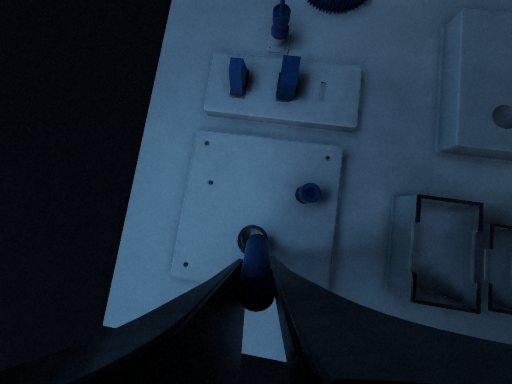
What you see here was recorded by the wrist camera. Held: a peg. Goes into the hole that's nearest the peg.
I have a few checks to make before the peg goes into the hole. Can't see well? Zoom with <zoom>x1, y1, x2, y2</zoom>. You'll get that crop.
<zoom>220, 200, 330, 310</zoom>
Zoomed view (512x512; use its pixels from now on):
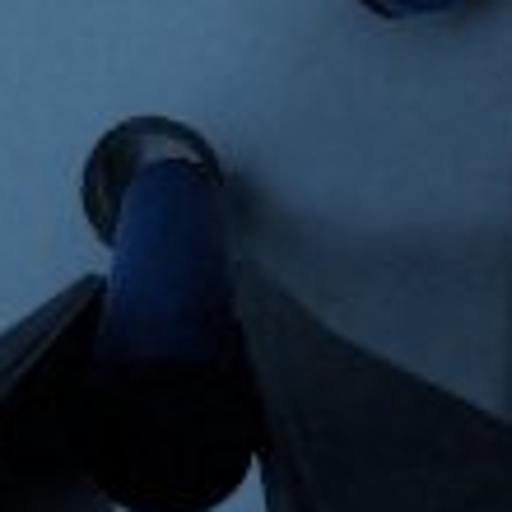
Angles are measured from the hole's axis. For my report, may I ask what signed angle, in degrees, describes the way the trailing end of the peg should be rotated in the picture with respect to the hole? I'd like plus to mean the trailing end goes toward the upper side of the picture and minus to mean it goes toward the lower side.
+12°
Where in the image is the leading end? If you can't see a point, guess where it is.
[175, 207]
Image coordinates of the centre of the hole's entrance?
[153, 190]
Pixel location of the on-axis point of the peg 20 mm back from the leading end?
[173, 275]
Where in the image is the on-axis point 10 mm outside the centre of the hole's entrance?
[148, 203]
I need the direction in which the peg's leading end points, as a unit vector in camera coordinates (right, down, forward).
[0.03, -0.11, 0.99]
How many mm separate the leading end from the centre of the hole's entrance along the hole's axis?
Unclear when looking along the axis: probably 0 to 13 mm. A look from the side would help.
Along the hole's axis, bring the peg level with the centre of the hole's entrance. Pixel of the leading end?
[176, 204]
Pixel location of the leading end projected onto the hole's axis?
[152, 192]
